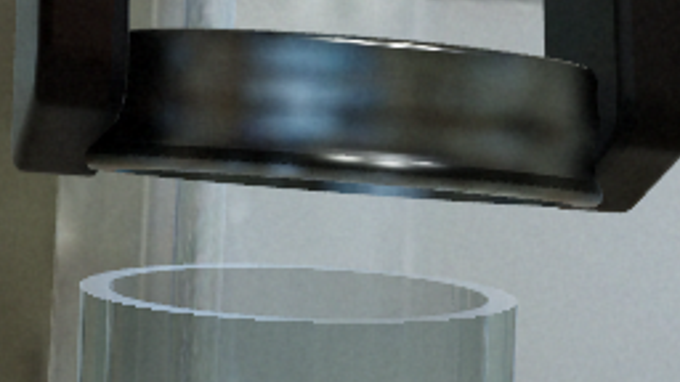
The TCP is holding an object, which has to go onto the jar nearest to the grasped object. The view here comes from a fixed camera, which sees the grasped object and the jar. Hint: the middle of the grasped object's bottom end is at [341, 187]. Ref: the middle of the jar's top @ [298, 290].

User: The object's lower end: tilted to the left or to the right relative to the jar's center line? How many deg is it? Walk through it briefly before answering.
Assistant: Lower end at [341, 187]
10 mm back along its center line: [350, 70]
If it were straight, that would be at [345, 69]
The difference has a component of 5.0 px to the right
At about 11.83 px/mm, that's 5.0 / 11.83 = 0.4 mm
Its upper end leans asin(0.4 / 10) = 2° that way, so its lower end points to the left
Answer: left, 2 deg
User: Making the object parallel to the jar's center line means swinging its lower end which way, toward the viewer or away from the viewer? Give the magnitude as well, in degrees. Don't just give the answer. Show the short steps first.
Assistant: If it were straight, the object would be seen about 85° from end-on
It's seen about 91° from end-on
Its upper end leans 91 - 85 = 6° away from the viewer, so its lower end points toward the viewer
Answer: away, 6 deg
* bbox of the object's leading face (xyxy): [83, 166, 602, 208]
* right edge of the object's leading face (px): [601, 208]
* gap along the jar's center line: 9.1 mm
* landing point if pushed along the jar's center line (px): [338, 295]
